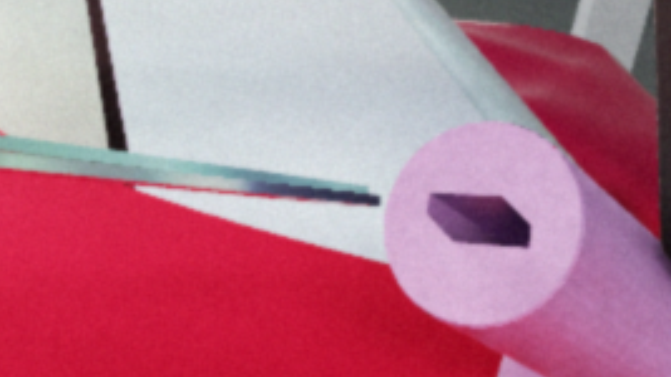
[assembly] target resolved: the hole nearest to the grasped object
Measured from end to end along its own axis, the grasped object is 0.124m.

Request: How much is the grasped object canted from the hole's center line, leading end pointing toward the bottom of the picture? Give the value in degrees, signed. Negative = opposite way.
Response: -11
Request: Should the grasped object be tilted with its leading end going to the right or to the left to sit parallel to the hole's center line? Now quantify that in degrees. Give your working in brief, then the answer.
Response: Leading end at (355, 195)
30 mm back along its center line: (122, 168)
If it were straight, that would be at (170, 78)
The difference has a component of 58.8 px to the left
At about 10.77 px/mm, that's 58.8 / 10.77 = 5.5 mm
Its rear end leans asin(5.5 / 30) = 11° that way, so its leading end points to the right
So: left, 11°
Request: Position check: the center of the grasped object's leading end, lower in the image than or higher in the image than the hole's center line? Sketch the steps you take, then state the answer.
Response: Leading end at (355, 195), hole at (477, 219)
Gap along the axis ≈ 23.7 mm
Pushed straight in, it lands at (460, 262)
Its miss has a component of 38.5 px toward the bottom of the picture
Scale that way ≈ 8.97 px/mm
Offset = 38.5 / 8.97 = 4.3 mm
So: lower
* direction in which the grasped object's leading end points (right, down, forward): [0.72, 0.20, 0.66]
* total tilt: 15°
